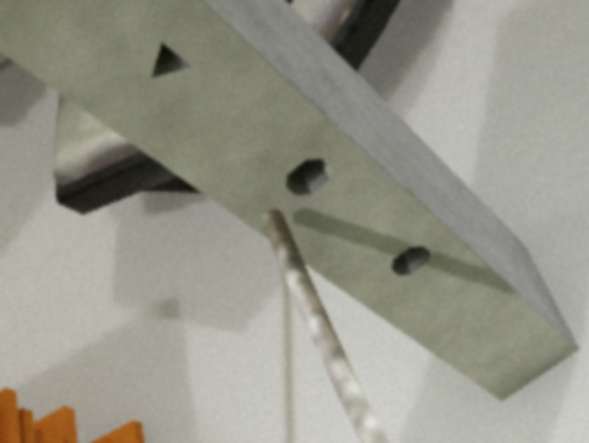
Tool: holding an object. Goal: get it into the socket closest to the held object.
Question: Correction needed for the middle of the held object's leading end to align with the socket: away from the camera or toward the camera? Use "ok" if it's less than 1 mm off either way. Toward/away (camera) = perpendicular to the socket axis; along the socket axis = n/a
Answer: toward
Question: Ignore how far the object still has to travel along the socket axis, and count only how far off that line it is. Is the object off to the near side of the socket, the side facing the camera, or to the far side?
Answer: far
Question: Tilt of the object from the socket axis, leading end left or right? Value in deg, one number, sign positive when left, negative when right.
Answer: 5
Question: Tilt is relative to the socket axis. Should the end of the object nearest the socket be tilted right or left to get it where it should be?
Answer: right
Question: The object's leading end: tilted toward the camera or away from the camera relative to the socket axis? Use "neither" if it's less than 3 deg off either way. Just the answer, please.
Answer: neither
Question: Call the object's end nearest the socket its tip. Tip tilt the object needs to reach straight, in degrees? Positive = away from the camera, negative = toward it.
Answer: -2°
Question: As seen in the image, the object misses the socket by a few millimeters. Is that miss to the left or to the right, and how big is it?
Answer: To the left, 8 mm
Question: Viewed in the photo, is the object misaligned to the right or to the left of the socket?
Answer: Left
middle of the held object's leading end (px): x=271, y=217
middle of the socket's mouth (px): x=308, y=177
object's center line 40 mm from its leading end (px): x=367, y=393
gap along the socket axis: 3 mm
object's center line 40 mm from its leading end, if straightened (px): x=348, y=409
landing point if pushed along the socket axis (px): x=265, y=203
